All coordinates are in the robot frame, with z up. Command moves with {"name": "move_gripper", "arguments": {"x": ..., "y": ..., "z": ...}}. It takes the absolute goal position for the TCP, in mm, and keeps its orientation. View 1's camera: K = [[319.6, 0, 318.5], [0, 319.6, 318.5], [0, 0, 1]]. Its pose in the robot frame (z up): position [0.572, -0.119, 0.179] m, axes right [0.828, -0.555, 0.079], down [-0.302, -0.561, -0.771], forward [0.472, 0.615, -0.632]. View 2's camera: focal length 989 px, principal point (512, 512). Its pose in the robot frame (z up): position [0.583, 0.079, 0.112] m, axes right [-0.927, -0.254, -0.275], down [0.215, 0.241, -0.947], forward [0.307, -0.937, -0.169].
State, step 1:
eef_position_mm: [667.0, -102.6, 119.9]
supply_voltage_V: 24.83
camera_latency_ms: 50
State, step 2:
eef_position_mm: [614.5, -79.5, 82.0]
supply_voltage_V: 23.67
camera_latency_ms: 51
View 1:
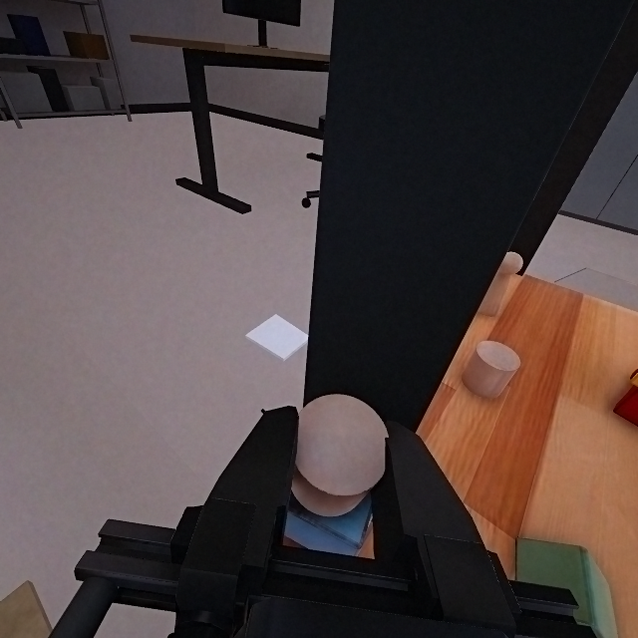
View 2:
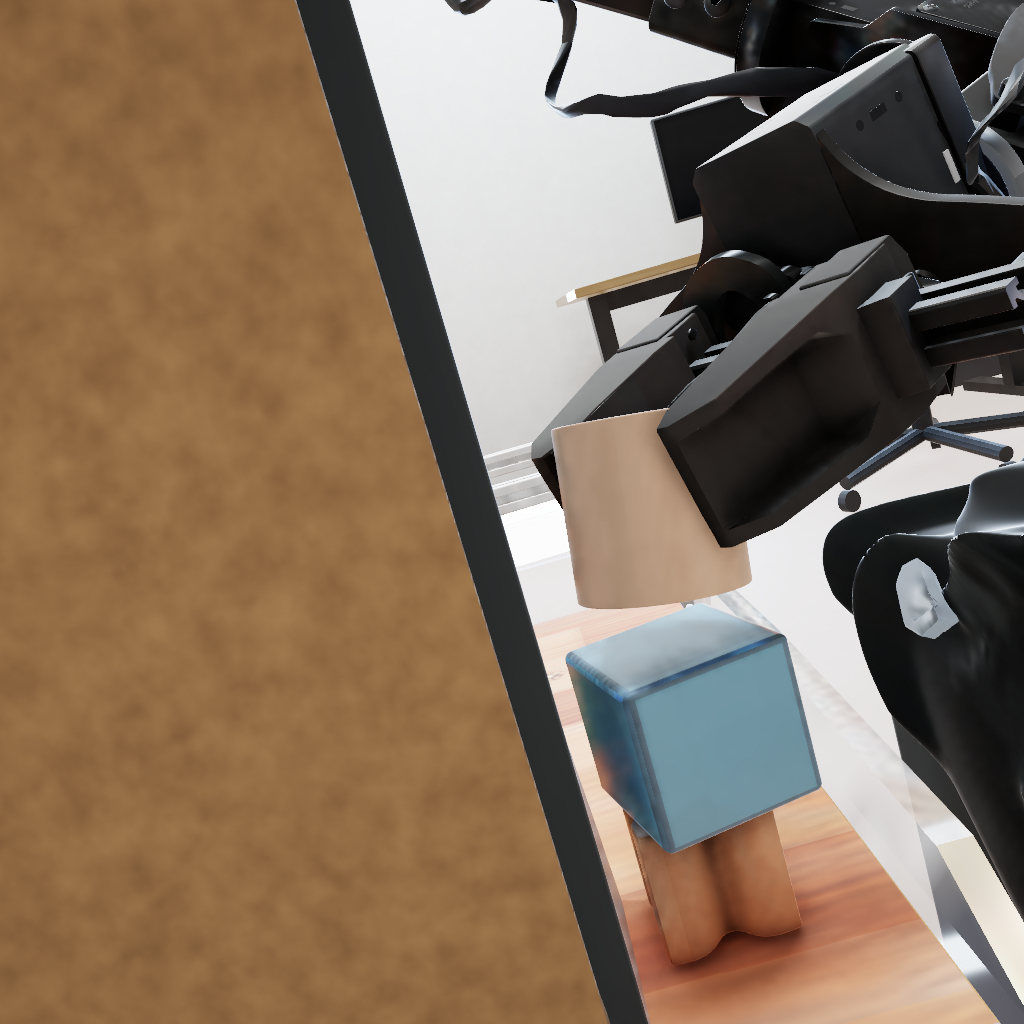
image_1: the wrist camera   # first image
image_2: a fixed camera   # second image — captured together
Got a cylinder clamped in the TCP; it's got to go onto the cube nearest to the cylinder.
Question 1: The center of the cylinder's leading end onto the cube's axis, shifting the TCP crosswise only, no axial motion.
{"name": "move_gripper", "arguments": {"x": 616.9, "y": -82.9, "z": 82.0}}
